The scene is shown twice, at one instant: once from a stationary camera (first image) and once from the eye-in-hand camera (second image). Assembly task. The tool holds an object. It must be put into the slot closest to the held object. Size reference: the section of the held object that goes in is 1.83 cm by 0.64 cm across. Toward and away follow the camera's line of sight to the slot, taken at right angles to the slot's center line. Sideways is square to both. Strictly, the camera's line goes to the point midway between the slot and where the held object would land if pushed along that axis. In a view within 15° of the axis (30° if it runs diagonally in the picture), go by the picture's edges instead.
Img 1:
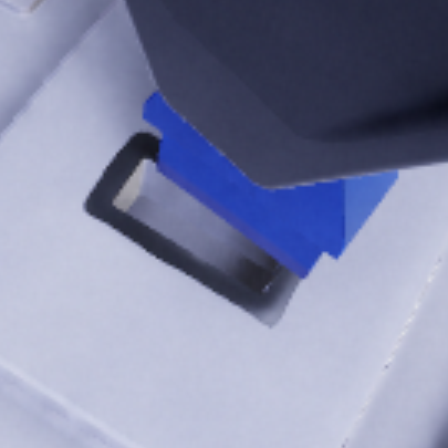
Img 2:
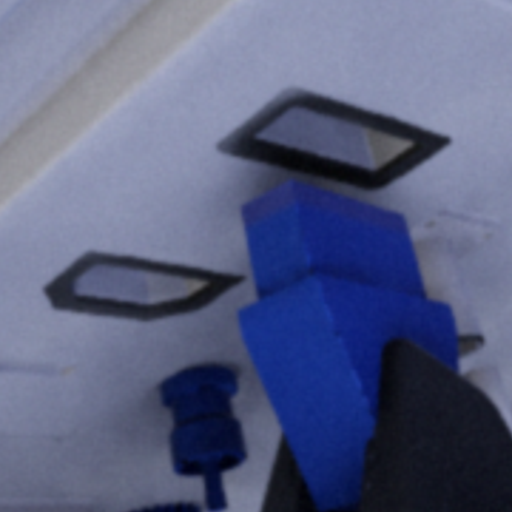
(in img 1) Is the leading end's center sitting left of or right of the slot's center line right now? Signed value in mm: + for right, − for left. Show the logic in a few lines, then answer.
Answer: Leading end at (247, 201), slot at (203, 222)
Gap along the axis ≈ 7.7 mm
Pushed straight in, it lands at (234, 230)
Its miss has a component of 31.5 px right
Scale that way ≈ 9.25 px/mm
Offset = 31.5 / 9.25 = 3.4 mm
Answer: +3.4
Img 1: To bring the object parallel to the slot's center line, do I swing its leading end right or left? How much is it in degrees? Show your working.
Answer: Leading end at (247, 201)
10 mm back along its center line: (268, 150)
If it were straight, that would be at (269, 155)
The difference has a component of 3.0 px left
At about 11.45 px/mm, that's 3.0 / 11.45 = 0.3 mm
Its tail end leans asin(0.3 / 10) = 2° that way, so its leading end points right
Answer: left, 2°
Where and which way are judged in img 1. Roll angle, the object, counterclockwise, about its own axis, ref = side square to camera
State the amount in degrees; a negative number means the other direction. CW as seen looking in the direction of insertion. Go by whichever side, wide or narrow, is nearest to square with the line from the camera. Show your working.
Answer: Across its leading end, its midline runs from (175, 149) to (322, 257)
Square to the camera, that would run from (162, 167) to (332, 237)
So it's rolled about 16° clockwise
Answer: -16
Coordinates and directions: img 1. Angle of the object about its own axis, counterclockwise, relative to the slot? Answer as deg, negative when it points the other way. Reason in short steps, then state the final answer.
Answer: Across its leading end, its midline runs from (175, 149) to (322, 257)
Matched to the slot, that would run from (169, 156) to (327, 249)
So it's rolled about 7° clockwise
Answer: -7
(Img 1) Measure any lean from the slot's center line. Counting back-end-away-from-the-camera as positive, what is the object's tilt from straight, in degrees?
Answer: 3 degrees
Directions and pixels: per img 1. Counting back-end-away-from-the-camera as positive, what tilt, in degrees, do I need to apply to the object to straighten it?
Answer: -3 degrees
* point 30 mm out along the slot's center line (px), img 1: (259, 68)
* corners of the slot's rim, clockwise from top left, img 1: (146, 152), (296, 243), (262, 298), (109, 203)
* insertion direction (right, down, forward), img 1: [-0.06, 0.25, 0.97]
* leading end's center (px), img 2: (325, 211)
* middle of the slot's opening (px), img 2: (338, 144)
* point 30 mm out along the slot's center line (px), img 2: (420, 445)
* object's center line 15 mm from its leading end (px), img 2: (362, 366)
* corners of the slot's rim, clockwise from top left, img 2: (245, 142), (295, 104), (425, 145), (376, 178)
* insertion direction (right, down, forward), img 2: [-0.17, -0.78, 0.60]
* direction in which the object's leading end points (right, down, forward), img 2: [-0.17, -0.81, 0.56]
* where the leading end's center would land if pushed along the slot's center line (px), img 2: (308, 143)
